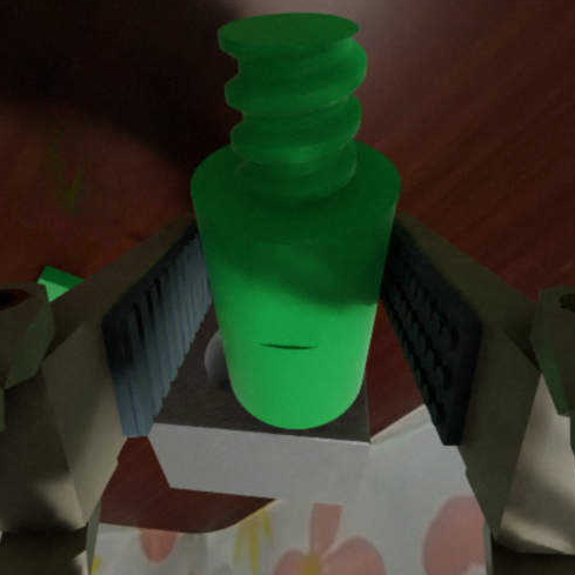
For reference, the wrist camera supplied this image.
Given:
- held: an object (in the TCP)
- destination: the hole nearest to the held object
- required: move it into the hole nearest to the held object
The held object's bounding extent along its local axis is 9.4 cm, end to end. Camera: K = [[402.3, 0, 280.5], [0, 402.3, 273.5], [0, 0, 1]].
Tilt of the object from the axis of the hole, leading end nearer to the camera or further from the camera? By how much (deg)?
3 degrees further
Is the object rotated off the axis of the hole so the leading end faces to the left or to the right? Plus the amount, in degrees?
1 degree right
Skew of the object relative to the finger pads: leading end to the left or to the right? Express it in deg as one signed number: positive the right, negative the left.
0
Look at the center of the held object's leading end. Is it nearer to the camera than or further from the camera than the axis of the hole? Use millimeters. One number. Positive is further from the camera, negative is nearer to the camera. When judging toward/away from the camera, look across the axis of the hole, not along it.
-33.6
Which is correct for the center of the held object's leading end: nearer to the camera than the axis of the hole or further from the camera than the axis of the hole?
Nearer
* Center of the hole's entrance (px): [259, 353]
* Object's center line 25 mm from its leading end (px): [295, 312]
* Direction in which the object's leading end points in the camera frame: [0.03, 0.73, 0.68]
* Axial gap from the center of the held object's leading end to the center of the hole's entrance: 34.8 mm
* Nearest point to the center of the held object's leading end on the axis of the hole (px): [254, 294]
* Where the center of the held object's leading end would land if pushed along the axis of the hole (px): [294, 423]
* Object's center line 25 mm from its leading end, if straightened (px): [296, 309]
